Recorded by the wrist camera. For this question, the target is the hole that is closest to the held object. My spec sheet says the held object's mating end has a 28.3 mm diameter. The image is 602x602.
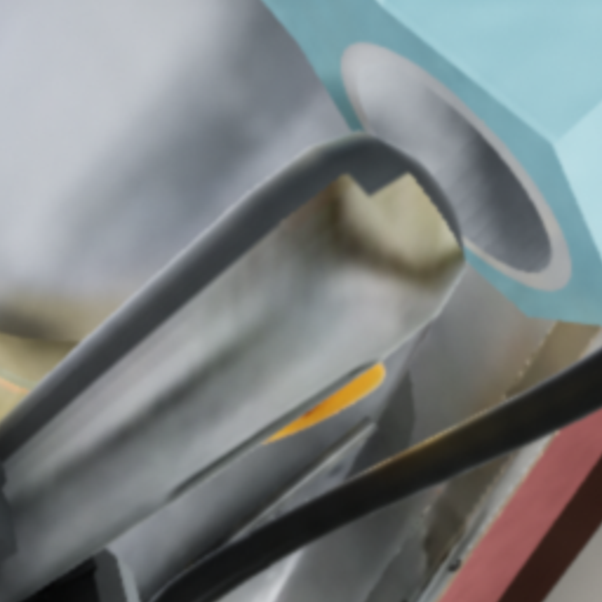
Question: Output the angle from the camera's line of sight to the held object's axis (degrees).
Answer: 78 degrees

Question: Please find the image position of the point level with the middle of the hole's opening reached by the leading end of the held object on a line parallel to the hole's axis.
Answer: (441, 176)

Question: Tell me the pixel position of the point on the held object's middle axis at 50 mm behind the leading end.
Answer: (136, 417)

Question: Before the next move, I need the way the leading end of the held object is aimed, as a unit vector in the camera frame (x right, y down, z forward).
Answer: [0.78, -0.61, -0.13]

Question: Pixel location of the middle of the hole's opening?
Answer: (450, 172)

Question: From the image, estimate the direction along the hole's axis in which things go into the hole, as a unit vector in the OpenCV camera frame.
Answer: [0.74, -0.67, -0.05]

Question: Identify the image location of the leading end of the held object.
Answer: (434, 182)

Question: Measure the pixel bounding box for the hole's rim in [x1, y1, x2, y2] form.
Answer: [357, 64, 551, 272]

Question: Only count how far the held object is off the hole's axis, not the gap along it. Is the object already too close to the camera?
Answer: No

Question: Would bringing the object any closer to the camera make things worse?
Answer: No

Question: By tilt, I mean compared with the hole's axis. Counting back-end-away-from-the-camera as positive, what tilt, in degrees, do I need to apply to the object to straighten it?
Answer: -5 degrees

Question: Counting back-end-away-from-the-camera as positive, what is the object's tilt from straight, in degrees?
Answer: 5 degrees

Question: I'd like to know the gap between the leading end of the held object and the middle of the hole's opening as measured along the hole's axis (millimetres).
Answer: 1.2 mm

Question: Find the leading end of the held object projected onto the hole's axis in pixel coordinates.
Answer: (442, 179)

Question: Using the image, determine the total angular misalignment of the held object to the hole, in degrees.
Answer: 6 degrees

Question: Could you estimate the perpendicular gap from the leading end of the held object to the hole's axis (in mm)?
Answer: 3.7 mm
